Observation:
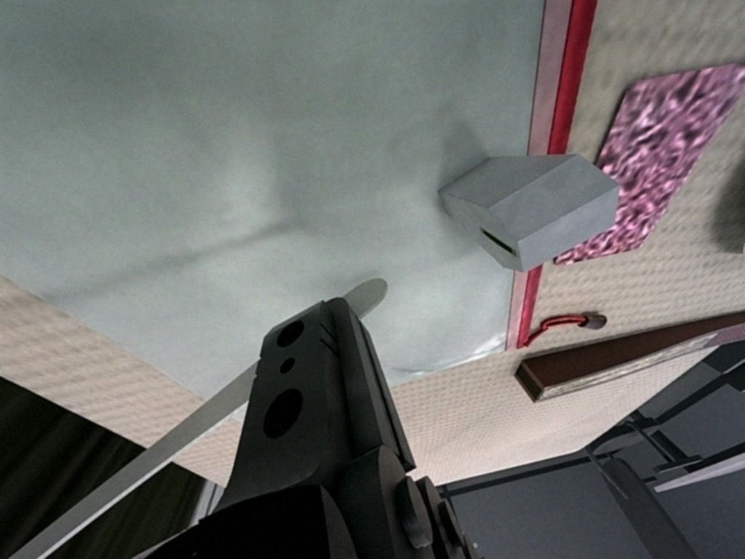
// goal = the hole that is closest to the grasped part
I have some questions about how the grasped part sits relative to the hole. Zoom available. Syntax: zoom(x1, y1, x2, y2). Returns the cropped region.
zoom(310, 90, 580, 360)
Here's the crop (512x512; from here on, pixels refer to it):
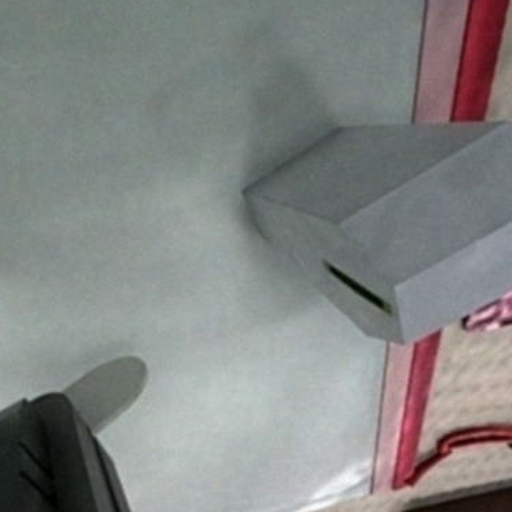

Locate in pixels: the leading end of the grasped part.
(143, 362)

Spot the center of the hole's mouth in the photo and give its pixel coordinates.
(354, 286)

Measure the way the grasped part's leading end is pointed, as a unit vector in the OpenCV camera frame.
[0.79, -0.59, 0.17]

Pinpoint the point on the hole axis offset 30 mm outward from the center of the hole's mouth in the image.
(191, 378)

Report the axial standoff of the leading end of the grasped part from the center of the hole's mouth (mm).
35.1 mm

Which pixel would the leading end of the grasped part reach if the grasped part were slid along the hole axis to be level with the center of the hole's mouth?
(342, 244)

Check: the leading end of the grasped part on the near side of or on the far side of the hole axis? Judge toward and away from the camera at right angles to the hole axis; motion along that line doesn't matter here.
Near side

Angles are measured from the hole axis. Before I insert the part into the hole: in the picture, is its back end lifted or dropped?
Dropped

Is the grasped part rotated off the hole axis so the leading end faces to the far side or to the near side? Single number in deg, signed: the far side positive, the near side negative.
20.4
